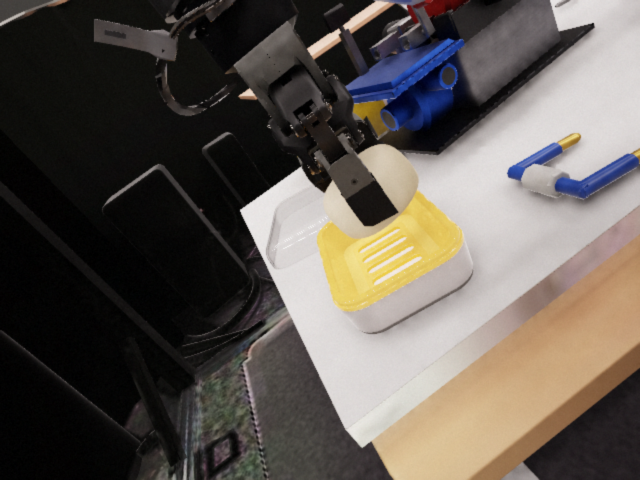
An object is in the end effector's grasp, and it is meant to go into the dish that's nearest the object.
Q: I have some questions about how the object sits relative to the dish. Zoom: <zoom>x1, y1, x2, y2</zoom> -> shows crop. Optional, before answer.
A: <zoom>270, 30, 630, 390</zoom>
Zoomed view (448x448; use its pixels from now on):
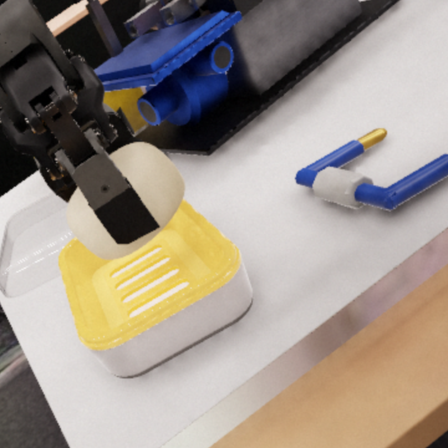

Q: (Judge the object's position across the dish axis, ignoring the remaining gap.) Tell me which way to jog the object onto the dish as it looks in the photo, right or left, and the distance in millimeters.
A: Left, 14.8 millimeters

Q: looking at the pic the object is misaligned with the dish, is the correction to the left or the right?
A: to the left

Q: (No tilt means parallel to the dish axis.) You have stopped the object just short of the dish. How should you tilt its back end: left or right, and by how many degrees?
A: Right, 13°
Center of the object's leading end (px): [140, 218]
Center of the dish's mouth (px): [130, 252]
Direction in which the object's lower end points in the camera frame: [0.69, 0.62, 0.37]

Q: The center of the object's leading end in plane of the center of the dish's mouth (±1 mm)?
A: No
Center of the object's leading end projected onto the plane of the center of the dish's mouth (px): [152, 240]
